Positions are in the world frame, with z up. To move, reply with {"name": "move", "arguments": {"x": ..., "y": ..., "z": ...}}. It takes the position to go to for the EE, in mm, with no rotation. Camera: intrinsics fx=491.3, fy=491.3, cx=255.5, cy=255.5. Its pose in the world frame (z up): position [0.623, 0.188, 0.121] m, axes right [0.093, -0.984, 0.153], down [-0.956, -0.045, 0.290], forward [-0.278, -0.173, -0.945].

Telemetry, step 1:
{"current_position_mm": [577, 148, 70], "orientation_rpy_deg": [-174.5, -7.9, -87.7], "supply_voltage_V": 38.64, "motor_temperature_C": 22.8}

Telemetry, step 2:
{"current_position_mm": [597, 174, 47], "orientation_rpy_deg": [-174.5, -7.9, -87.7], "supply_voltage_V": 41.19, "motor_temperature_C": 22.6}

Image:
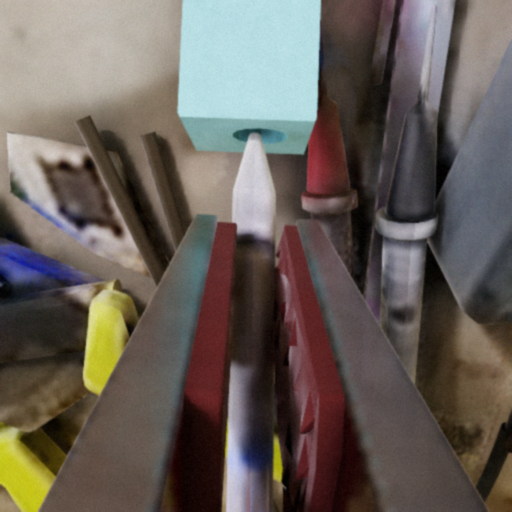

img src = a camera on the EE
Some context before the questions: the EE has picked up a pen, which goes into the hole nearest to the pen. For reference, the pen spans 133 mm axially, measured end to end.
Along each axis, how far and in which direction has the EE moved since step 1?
[20, 26, -23]

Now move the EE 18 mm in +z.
{"name": "move", "arguments": {"x": 597, "y": 174, "z": 65}}
